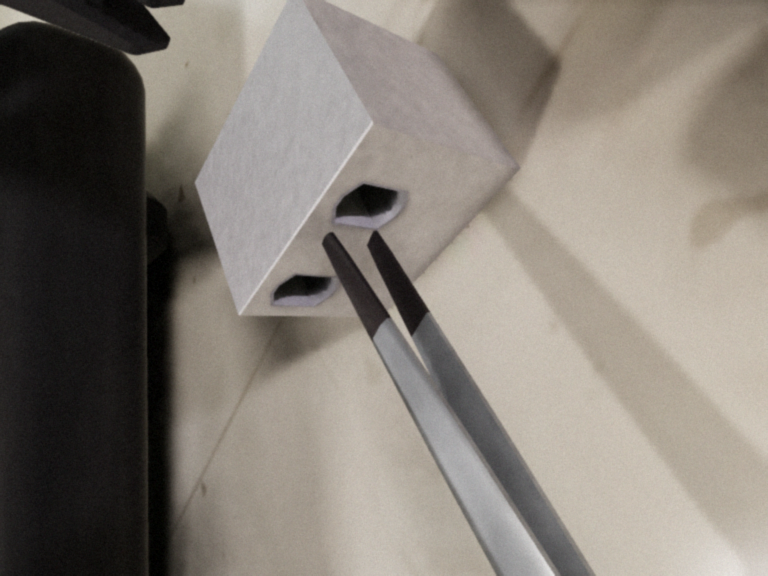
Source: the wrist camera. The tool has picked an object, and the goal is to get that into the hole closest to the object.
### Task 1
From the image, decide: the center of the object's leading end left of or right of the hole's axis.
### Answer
left
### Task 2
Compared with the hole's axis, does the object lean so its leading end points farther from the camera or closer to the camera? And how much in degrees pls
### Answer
farther, 3.7°
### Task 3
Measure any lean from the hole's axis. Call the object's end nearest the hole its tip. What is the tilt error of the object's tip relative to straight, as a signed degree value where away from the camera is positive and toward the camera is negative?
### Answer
+3.7°
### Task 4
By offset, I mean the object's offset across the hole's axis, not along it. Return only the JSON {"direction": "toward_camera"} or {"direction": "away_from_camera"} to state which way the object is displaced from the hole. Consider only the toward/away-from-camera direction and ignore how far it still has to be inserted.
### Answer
{"direction": "away_from_camera"}
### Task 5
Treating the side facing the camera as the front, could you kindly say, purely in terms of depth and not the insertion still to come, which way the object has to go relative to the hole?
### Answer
Toward the front
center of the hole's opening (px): (370, 207)
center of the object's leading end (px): (350, 238)
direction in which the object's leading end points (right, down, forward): [-0.43, -0.73, 0.53]
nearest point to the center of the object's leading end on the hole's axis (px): (376, 218)
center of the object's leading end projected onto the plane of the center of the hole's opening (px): (345, 227)
